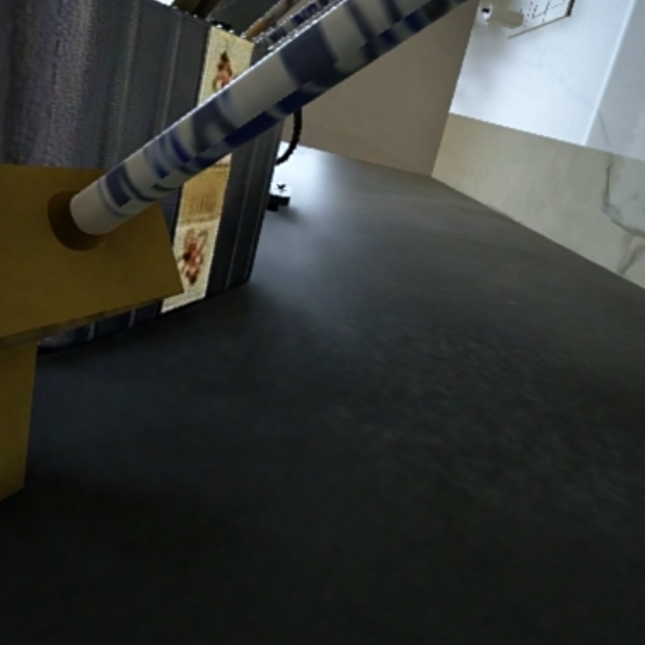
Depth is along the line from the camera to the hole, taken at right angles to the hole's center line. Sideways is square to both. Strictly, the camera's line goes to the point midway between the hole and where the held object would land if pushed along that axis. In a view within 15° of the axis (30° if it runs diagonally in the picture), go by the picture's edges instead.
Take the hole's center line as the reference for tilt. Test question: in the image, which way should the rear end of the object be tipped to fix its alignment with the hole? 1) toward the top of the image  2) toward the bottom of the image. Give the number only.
2
